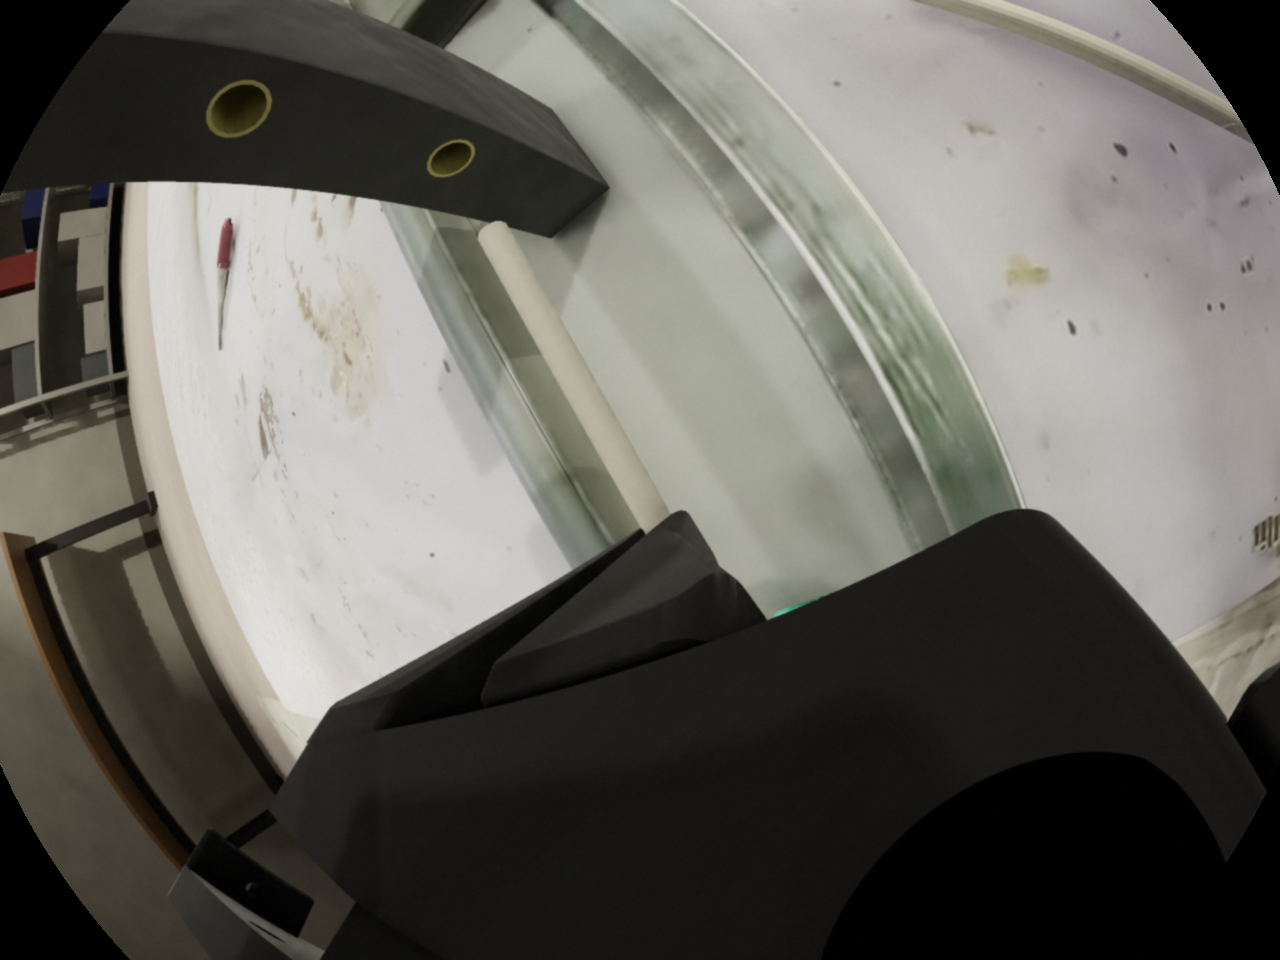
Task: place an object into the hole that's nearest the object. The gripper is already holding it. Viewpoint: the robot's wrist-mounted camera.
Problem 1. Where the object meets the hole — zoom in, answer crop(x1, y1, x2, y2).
crop(330, 130, 560, 360)
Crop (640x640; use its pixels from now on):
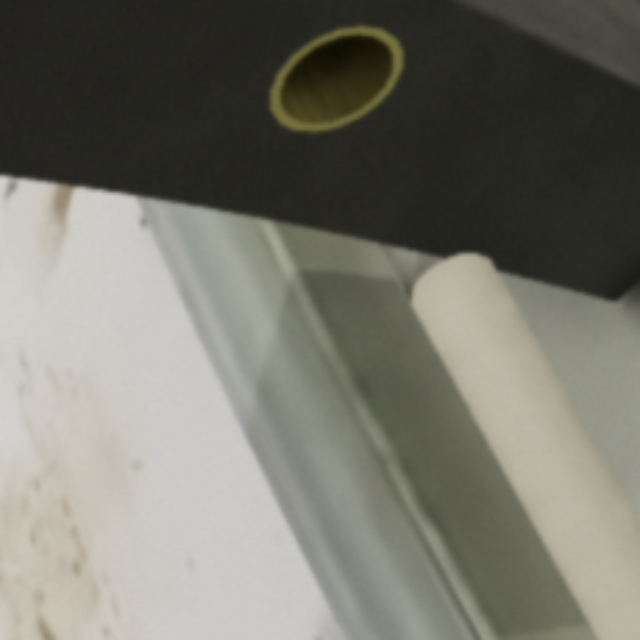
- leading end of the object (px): (448, 277)
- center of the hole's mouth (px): (337, 80)
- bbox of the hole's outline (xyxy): [280, 35, 393, 124]
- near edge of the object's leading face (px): (438, 260)
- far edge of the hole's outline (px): (355, 112)
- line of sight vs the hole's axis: 47°
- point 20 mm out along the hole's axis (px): (429, 245)
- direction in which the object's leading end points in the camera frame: [-0.49, -0.86, -0.15]
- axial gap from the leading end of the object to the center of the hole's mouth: 17.6 mm
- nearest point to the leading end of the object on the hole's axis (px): (417, 223)

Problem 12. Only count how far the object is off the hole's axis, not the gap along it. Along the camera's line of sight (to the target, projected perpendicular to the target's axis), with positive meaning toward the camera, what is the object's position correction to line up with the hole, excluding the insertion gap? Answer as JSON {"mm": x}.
{"mm": 8.8}

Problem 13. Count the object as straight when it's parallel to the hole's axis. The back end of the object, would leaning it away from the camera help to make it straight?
No

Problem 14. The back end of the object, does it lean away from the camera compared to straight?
Yes

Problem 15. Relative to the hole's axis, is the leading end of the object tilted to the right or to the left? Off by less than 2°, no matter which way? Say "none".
none
